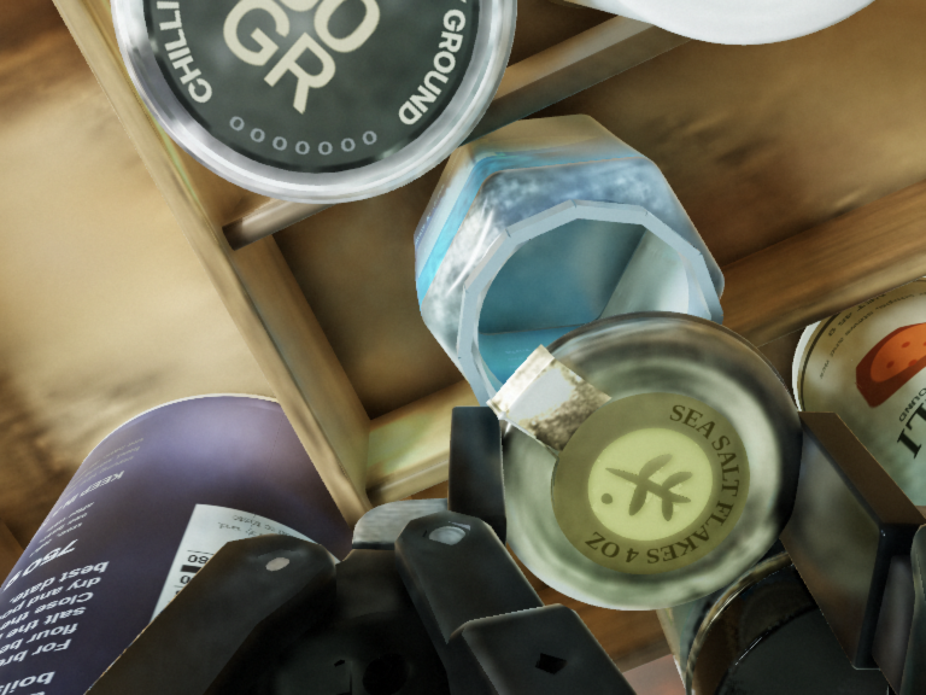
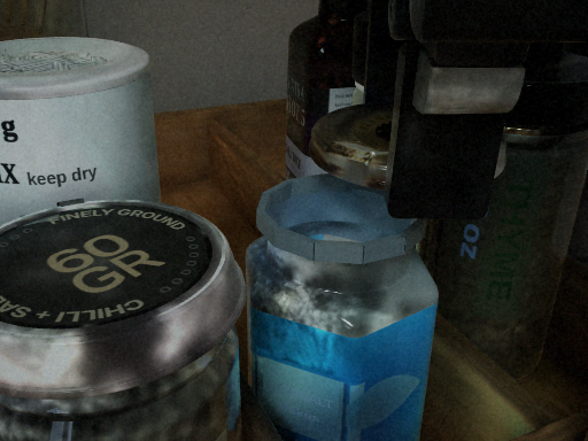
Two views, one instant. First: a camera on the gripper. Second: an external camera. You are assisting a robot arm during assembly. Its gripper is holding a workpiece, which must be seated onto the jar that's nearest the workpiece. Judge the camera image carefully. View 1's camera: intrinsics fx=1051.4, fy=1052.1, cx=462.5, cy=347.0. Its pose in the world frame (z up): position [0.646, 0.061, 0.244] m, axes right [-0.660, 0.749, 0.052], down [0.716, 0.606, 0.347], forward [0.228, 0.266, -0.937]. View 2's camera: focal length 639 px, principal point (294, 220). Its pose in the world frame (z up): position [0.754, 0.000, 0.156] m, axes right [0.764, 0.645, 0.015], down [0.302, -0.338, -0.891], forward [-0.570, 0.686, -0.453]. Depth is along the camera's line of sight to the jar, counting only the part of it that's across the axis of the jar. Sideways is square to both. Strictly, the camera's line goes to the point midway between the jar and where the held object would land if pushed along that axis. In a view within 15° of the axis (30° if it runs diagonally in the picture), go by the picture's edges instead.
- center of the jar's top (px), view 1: (590, 336)
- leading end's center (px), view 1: (641, 459)
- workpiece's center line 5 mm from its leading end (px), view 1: (647, 474)
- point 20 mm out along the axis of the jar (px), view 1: (614, 384)
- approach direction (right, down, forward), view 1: [-0.05, -0.35, 0.94]
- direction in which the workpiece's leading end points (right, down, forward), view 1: [-0.04, -0.34, 0.94]
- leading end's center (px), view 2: (405, 153)
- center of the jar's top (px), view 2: (341, 205)
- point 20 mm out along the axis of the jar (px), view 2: (345, 129)
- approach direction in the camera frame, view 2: [-0.01, 0.89, 0.45]
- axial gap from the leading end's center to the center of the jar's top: 11.6 mm
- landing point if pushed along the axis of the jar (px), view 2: (400, 194)
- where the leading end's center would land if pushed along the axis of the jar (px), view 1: (626, 428)
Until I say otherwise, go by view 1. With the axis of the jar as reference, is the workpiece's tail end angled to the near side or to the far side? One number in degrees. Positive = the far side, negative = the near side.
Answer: -1
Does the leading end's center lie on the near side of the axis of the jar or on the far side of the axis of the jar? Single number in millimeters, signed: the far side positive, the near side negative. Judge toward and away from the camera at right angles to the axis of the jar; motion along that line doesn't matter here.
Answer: 17.5
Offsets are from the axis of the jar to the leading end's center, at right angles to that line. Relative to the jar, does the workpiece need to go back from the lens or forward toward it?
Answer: Forward toward the lens, 17.5 mm.
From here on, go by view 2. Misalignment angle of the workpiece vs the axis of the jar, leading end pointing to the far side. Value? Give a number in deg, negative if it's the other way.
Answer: 1
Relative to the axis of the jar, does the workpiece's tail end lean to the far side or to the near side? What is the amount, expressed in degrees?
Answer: 1° to the near side
